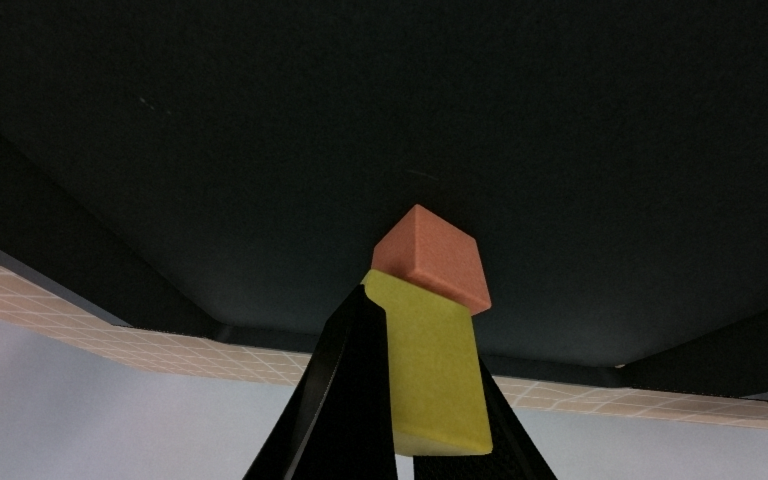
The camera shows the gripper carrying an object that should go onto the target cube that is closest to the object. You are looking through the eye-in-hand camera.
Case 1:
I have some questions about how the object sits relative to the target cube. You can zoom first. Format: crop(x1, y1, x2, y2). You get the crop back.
crop(240, 160, 560, 480)
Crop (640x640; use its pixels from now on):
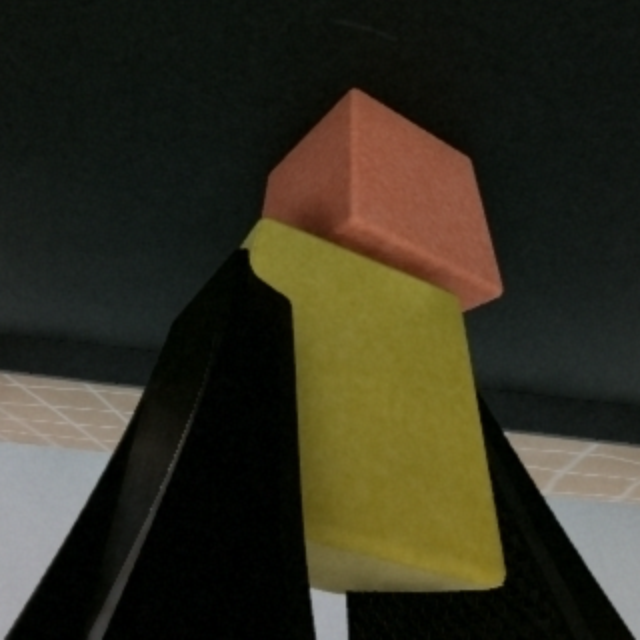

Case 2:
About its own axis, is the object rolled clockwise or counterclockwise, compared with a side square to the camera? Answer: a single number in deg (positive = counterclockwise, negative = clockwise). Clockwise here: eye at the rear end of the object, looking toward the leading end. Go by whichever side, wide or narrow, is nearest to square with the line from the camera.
-25

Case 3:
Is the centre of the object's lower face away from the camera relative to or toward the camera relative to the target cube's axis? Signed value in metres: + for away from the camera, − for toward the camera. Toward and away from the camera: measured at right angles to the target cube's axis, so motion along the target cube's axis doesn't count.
-0.0067

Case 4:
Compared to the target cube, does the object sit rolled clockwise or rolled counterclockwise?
counterclockwise

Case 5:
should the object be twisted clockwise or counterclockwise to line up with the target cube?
clockwise

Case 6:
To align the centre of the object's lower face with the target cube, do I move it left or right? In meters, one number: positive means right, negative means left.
0.0096

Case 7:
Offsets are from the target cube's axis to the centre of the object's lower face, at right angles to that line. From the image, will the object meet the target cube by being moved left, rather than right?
No

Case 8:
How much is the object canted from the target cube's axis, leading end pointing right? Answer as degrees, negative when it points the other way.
1

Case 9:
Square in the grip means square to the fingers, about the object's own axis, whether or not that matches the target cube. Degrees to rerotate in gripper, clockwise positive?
+9°

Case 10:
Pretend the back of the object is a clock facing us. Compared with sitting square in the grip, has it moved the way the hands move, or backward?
It has moved backward, 9°.

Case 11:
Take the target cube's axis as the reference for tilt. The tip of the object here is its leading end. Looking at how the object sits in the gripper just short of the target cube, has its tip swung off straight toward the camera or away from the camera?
Its tip has swung 3° away from the camera.

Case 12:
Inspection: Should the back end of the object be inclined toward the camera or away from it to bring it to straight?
The back end should be inclined 3° away from the camera.

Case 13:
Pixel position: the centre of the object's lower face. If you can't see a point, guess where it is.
(314, 303)

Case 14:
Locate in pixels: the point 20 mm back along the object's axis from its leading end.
(302, 429)

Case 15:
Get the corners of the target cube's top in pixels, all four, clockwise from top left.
(245, 299), (353, 218), (507, 297), (377, 353)

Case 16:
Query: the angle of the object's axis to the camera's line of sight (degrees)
59°

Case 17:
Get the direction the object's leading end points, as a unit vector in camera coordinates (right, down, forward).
[0.13, -0.66, 0.74]

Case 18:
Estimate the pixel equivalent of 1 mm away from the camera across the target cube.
2.6

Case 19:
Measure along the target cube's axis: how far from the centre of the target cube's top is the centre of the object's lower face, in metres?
0.0051 m

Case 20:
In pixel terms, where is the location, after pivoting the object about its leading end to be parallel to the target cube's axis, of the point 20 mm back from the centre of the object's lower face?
(305, 432)

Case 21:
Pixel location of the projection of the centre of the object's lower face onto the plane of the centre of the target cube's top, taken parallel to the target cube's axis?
(316, 277)
